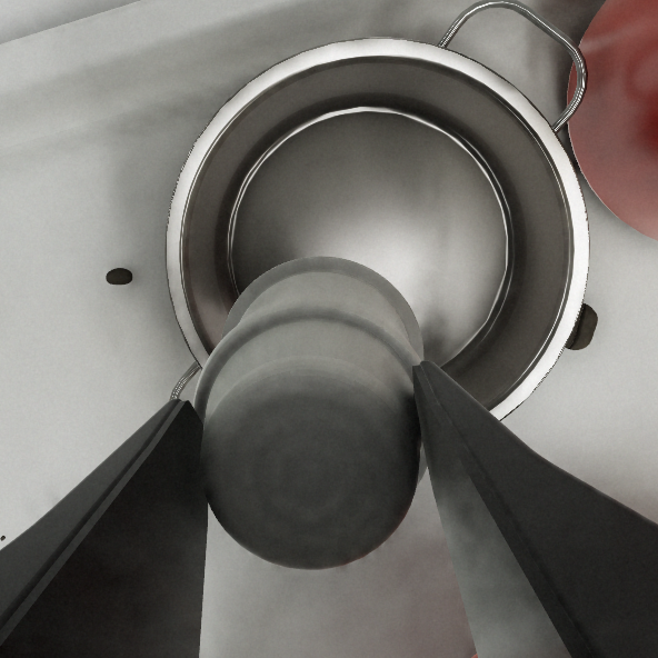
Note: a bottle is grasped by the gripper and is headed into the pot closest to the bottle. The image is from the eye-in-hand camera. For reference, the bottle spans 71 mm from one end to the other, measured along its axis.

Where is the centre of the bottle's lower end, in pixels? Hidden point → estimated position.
(321, 356)
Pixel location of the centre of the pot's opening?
(374, 255)
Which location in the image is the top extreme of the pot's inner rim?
(375, 54)
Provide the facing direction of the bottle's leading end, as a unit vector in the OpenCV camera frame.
[0.04, -0.14, 0.99]
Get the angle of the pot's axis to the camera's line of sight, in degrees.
3
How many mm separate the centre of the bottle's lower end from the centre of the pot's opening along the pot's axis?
Hard to tell from nearly end-on: roughly 0 to 6 mm. A side view would help.
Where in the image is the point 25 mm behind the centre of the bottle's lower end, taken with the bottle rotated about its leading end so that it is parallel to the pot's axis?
(317, 378)
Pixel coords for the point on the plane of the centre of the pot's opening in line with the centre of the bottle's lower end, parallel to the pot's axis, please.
(321, 353)
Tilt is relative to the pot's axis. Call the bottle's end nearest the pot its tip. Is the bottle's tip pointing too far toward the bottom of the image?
No
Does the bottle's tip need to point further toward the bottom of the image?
Yes
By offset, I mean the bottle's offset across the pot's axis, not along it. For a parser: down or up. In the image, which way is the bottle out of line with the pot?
down
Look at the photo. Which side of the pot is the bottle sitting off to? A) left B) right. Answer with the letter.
A
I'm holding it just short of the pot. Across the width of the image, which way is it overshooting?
To the left.
